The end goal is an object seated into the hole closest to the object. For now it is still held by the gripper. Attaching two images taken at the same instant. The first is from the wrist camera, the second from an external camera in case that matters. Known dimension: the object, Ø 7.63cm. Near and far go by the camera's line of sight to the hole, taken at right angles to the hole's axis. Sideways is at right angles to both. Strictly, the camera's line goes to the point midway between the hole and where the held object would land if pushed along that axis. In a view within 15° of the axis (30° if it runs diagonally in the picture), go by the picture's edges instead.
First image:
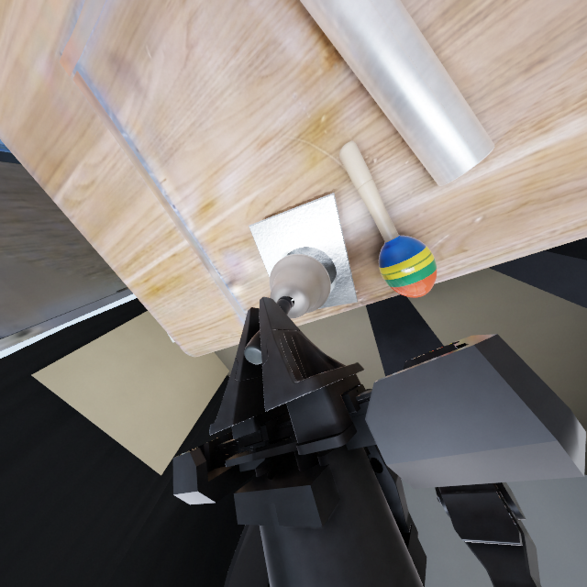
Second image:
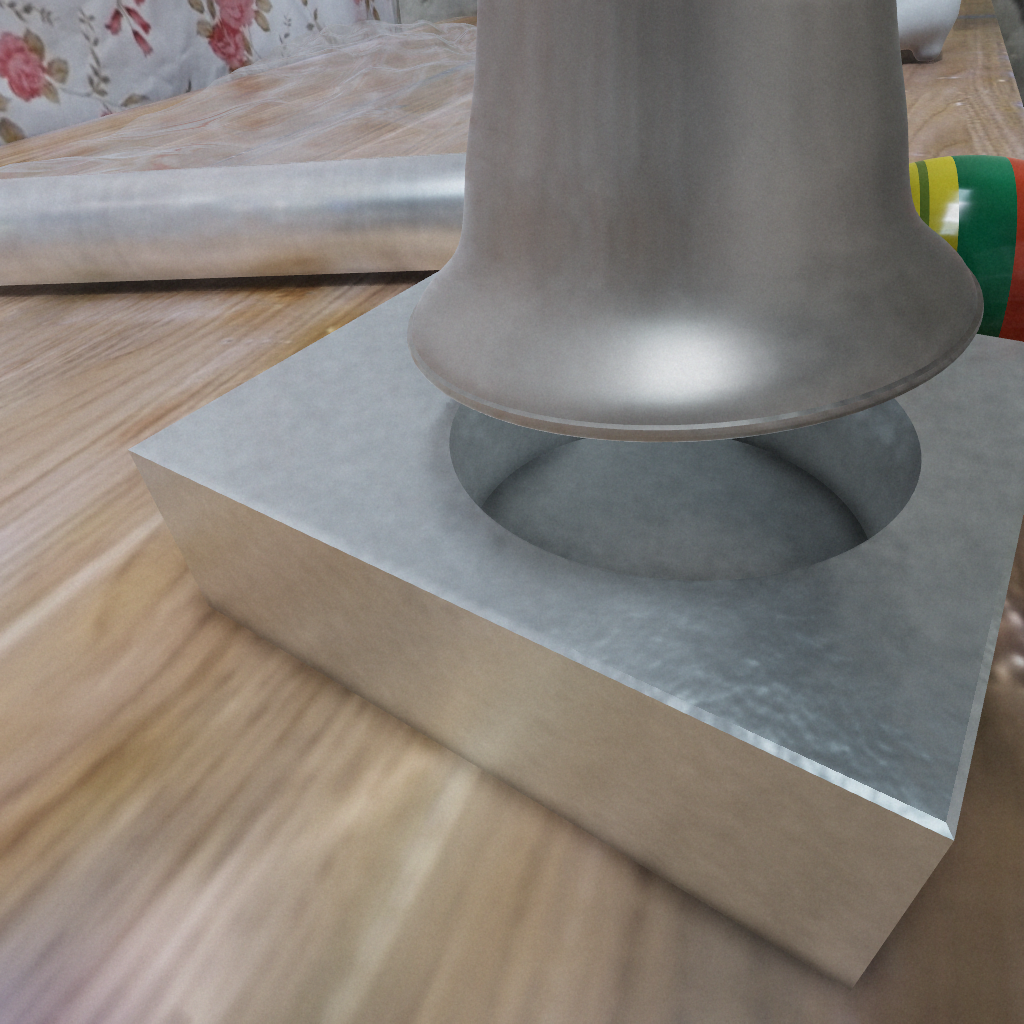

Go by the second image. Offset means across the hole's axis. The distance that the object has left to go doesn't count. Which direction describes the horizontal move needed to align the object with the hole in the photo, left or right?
Right

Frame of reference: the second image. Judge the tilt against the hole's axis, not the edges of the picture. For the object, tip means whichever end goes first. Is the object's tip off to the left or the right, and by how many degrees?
The right, 3.7°

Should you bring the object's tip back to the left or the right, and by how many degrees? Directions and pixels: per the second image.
The left, 3.7°

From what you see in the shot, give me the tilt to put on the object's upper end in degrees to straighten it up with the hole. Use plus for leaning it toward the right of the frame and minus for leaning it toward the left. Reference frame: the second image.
3.7°

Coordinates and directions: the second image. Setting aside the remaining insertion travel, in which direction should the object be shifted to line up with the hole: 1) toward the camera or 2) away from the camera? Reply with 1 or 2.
2

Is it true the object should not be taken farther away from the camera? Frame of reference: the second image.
No

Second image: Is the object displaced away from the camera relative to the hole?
No
